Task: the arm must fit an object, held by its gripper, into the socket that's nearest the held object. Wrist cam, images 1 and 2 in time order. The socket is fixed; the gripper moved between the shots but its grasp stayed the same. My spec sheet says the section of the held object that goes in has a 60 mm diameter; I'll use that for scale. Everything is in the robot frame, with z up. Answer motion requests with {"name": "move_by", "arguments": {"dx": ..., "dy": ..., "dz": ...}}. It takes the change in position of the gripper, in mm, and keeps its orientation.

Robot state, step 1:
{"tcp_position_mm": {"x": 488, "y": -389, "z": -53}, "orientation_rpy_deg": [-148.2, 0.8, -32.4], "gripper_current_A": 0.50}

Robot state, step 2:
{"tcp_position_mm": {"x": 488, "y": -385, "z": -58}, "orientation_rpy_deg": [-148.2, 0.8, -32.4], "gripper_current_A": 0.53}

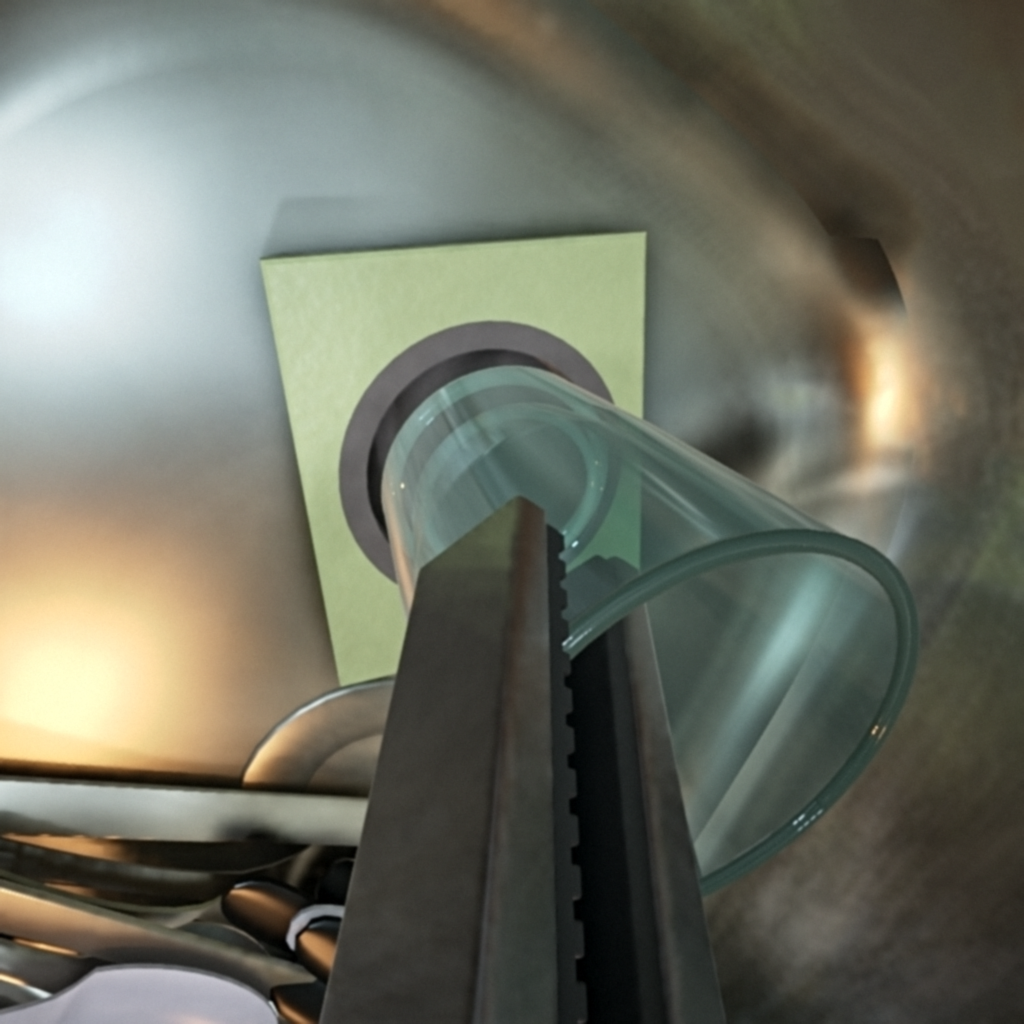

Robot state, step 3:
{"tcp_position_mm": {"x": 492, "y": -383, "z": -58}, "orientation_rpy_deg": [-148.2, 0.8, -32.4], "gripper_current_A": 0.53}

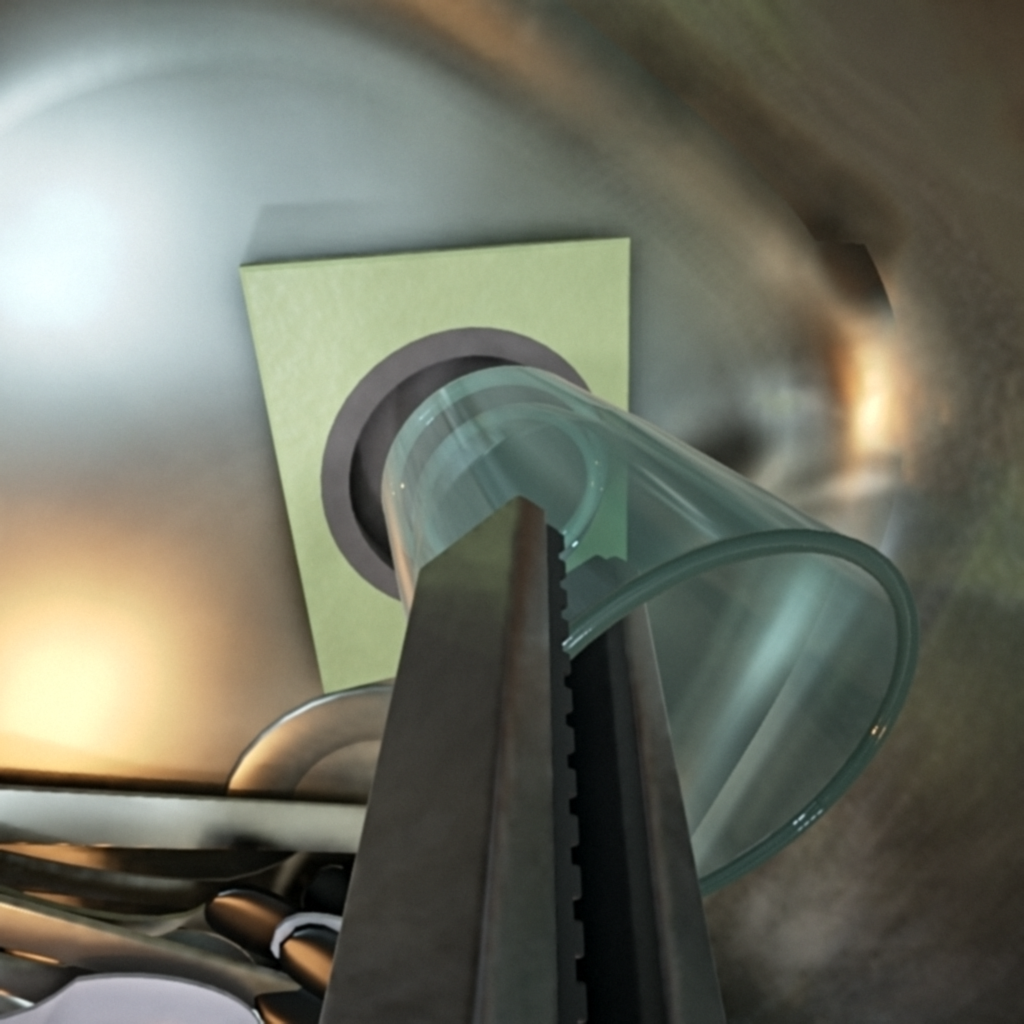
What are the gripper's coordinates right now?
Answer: {"x": 492, "y": -383, "z": -58}

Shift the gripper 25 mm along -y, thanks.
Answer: {"name": "move_by", "arguments": {"dx": 0, "dy": -25, "dz": 0}}
